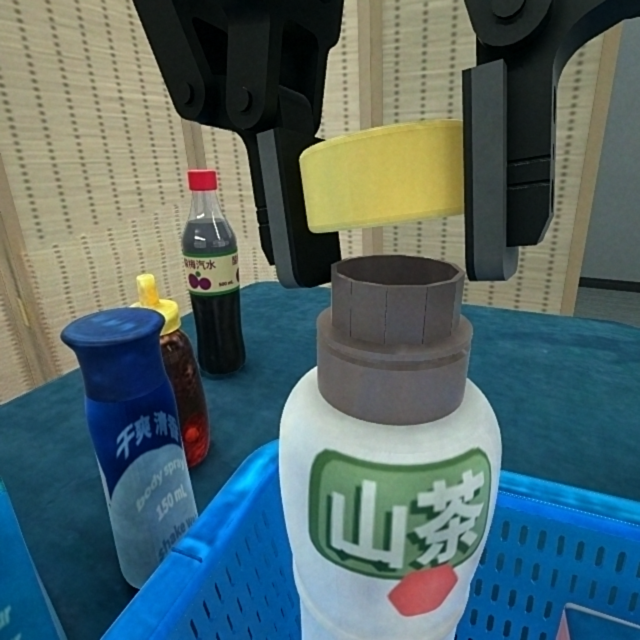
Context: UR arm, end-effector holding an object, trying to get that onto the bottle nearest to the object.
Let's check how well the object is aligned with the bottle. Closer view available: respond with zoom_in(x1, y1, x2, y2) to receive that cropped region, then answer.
zoom_in(260, 80, 510, 330)
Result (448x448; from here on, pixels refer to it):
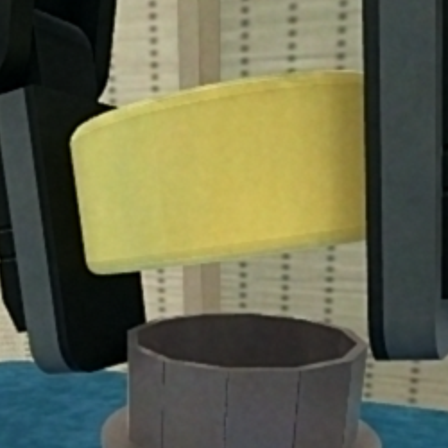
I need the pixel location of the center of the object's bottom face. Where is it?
x=237, y=255
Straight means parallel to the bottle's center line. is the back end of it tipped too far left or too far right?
left
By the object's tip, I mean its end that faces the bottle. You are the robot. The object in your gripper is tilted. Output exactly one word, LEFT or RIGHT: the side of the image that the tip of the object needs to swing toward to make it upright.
LEFT
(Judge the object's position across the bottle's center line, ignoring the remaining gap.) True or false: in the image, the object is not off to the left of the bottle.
False
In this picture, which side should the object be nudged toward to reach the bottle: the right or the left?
It should be nudged toward the right.
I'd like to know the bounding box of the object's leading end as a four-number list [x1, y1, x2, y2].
[88, 234, 399, 275]
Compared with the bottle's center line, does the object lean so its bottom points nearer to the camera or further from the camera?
nearer
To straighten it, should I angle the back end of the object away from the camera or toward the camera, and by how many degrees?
Toward the camera, 7 degrees
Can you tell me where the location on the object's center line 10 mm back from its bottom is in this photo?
x=230, y=176
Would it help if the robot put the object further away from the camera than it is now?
Yes
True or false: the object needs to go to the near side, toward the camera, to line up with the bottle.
False
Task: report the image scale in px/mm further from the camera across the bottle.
1.7
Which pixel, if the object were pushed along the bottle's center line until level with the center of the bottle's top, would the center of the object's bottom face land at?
x=232, y=346
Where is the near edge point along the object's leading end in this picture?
x=233, y=259
